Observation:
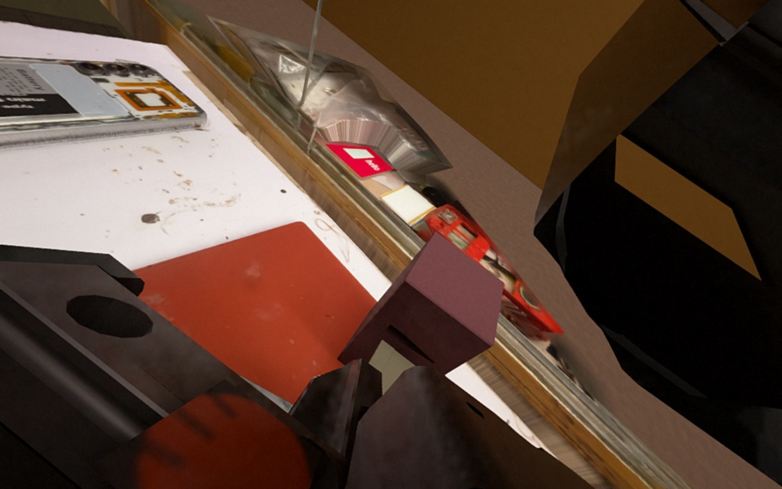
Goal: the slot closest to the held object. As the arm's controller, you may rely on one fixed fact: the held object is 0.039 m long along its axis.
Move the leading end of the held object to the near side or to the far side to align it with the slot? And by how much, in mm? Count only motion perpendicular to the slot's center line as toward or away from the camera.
near side, 7 mm
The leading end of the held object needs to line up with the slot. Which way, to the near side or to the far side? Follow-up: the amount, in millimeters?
near side, 7 mm
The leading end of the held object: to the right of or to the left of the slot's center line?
left
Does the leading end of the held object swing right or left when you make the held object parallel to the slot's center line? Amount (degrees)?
0°
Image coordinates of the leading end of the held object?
(400, 354)
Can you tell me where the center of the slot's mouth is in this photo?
(410, 345)
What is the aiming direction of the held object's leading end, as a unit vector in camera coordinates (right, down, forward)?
[0.40, -0.48, 0.79]
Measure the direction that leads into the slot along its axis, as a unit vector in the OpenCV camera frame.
[0.40, -0.49, 0.78]
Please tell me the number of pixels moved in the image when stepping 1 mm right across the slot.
2.5
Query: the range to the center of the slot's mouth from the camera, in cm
12.3 cm
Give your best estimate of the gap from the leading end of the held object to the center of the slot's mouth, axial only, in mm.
2 mm
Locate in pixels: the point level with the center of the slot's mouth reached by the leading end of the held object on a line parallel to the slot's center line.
(401, 351)
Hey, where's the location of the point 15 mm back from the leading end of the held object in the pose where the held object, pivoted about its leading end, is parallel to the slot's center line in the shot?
(385, 386)
